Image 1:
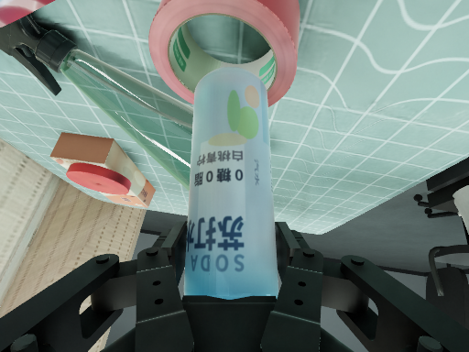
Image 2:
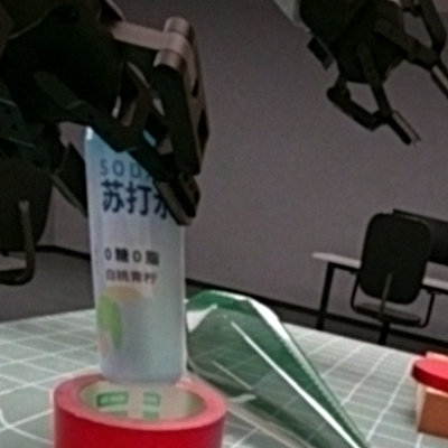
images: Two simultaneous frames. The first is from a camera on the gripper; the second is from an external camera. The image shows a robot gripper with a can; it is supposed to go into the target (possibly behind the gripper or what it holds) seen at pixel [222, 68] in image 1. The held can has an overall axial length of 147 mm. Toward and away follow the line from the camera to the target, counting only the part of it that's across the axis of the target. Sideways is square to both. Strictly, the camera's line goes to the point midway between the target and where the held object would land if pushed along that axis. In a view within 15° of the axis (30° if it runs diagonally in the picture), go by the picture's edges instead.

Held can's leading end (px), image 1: [230, 87]
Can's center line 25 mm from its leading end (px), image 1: [230, 117]
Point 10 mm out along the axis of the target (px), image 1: [219, 79]
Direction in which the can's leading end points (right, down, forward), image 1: [-0.01, -0.95, 0.32]
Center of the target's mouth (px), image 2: [145, 397]
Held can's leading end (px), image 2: [144, 381]
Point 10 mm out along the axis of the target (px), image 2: [146, 382]
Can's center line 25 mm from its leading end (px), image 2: [142, 343]
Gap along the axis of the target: 6.1 mm
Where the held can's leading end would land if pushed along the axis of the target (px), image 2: [143, 390]
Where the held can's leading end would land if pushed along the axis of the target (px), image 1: [232, 81]
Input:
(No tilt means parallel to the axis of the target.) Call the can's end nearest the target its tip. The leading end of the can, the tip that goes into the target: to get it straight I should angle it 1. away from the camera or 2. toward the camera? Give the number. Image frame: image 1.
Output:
1
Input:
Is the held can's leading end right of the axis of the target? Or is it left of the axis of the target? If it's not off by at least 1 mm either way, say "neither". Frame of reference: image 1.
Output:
Right
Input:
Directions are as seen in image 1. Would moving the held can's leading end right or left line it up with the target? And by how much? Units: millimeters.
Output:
8.8 mm left
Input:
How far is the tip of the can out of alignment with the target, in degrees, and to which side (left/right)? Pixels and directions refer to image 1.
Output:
10 degrees, left
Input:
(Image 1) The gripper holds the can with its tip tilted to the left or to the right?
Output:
The tip is tilted to the left.
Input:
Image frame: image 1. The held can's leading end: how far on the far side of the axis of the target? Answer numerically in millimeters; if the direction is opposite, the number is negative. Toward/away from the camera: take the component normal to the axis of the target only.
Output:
+9.3
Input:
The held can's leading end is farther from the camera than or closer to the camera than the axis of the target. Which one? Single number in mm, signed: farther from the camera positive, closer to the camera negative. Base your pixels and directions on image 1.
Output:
+9.3
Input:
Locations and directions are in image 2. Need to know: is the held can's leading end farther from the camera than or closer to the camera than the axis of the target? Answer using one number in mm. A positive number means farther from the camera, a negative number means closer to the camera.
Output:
+12.8
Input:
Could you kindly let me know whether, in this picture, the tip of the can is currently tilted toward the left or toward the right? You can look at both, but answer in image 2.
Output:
The tip is tilted toward the right.
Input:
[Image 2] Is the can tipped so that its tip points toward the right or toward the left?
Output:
Its tip points toward the right.
